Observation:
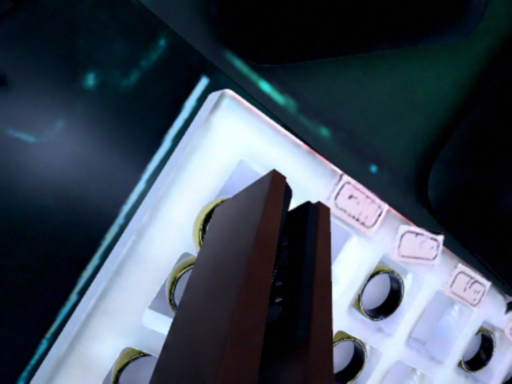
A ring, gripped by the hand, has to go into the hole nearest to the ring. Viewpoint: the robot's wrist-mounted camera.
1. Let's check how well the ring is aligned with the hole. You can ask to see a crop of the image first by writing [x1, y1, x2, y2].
[70, 80, 340, 350]
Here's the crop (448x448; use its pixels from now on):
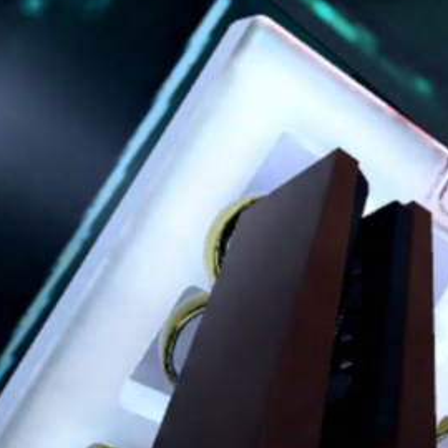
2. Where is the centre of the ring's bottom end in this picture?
[259, 252]
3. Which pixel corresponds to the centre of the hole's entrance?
[303, 218]
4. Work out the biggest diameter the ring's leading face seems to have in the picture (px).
122 px
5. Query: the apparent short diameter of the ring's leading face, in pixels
109 px
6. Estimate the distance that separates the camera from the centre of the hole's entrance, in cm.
13.0 cm
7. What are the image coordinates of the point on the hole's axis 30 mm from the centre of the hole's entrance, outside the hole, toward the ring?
[365, 260]
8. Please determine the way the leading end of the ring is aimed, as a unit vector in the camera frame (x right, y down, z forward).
[-0.46, -0.06, 0.89]
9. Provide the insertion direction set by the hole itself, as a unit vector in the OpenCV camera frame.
[-0.34, -0.18, 0.92]
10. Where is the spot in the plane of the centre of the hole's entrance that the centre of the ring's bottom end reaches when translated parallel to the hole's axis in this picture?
[254, 246]
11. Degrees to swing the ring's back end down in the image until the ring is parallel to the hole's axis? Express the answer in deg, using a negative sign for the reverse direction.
6
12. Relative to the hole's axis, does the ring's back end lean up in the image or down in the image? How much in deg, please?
up, 6°
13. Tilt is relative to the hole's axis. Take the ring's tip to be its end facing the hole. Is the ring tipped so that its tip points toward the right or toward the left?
Its tip points toward the left.
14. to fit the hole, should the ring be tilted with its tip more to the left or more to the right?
right
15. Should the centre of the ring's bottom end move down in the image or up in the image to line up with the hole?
up
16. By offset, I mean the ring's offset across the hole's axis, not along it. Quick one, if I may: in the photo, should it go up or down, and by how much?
Up, 4.9 mm
